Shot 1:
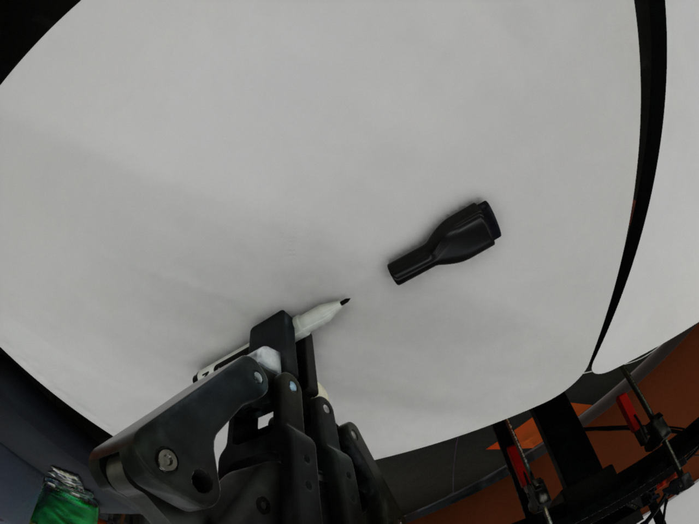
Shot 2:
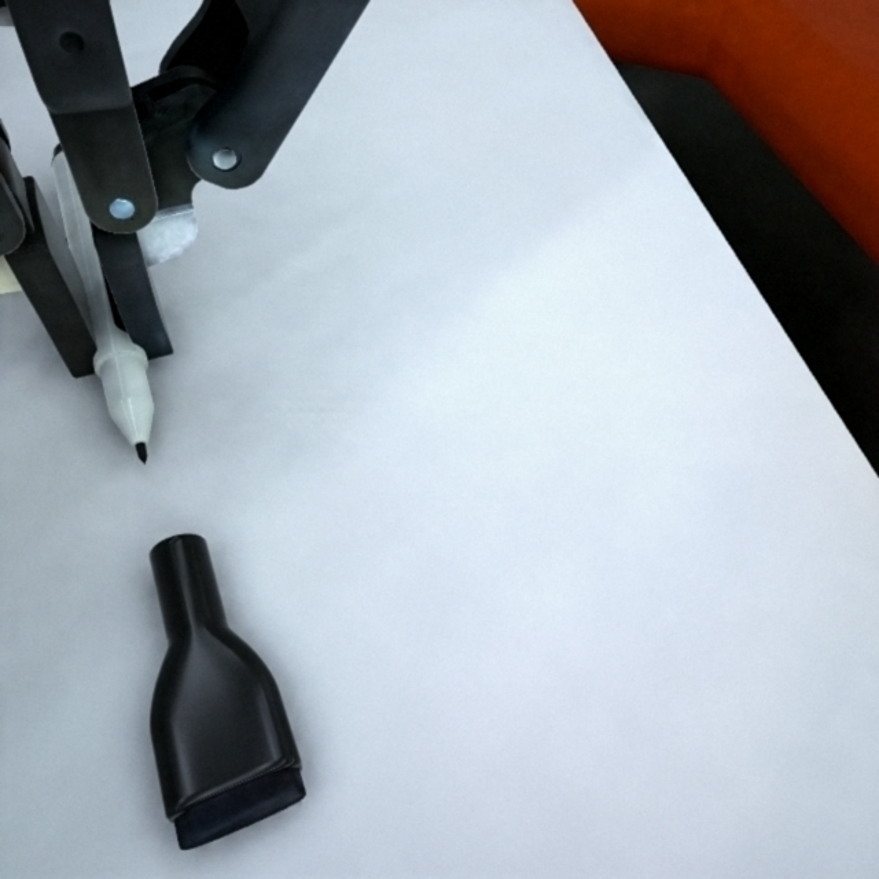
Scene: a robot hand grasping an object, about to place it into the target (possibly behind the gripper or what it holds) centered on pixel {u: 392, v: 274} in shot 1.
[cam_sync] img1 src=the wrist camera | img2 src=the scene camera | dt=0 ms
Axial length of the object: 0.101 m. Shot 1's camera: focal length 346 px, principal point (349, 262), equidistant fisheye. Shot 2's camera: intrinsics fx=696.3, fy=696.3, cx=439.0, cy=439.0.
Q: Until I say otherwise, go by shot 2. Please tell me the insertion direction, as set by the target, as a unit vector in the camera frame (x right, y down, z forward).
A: [0.39, 0.77, -0.50]
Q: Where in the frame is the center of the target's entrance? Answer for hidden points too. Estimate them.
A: (178, 548)
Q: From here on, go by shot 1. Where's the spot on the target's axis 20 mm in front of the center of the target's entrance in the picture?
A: (352, 296)
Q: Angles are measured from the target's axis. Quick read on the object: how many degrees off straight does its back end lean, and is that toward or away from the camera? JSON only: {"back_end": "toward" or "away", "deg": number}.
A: {"back_end": "toward", "deg": 2.4}
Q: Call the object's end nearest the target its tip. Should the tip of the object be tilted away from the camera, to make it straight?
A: No
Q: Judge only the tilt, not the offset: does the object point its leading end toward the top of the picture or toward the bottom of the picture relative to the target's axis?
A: up
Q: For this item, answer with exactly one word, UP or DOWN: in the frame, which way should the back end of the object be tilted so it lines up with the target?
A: UP
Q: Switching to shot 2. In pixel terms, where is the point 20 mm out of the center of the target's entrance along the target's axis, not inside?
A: (157, 461)
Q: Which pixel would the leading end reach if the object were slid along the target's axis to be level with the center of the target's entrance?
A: (166, 559)
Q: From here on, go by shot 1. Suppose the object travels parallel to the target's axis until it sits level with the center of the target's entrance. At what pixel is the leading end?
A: (394, 274)
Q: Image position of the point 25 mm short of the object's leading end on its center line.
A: (305, 324)
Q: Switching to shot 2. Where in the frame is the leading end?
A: (145, 465)
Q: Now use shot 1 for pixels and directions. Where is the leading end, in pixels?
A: (350, 298)
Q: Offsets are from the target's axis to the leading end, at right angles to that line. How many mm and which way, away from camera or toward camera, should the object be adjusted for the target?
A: 3.8 mm toward the camera.
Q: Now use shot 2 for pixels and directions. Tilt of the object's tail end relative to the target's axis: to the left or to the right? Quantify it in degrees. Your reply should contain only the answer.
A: left, 0.3 deg
